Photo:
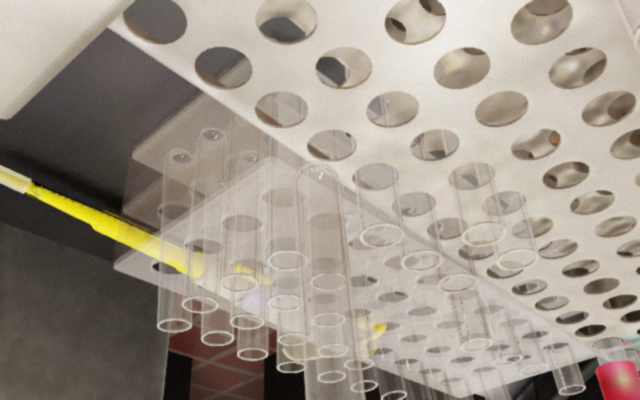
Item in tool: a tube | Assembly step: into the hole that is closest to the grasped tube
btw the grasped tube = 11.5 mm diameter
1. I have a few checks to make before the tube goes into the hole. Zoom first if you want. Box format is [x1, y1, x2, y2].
[170, 60, 420, 310]
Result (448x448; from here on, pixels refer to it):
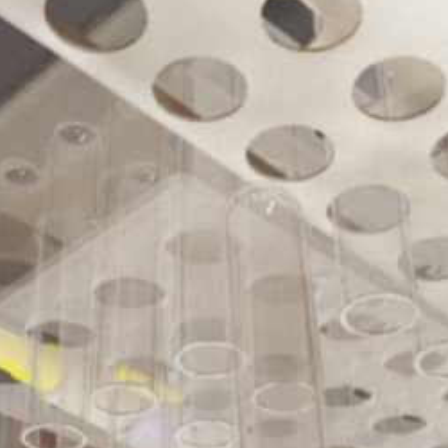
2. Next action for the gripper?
Tilt the tube's tail end 2.2 degrees left, pivoting on its leading end. Move the tube 5 mm right and 3 mm farther from the camera. Then push it straight in.
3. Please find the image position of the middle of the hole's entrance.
(290, 154)
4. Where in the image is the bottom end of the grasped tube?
(258, 190)
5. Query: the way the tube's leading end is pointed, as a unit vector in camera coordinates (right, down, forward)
[-0.08, -0.81, 0.58]
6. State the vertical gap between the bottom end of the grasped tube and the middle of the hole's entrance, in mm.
9
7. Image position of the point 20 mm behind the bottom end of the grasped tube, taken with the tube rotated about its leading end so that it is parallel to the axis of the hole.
(263, 314)
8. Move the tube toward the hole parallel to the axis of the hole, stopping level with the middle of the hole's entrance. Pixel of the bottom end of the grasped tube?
(256, 141)
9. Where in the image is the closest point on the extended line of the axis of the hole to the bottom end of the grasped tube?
(293, 203)
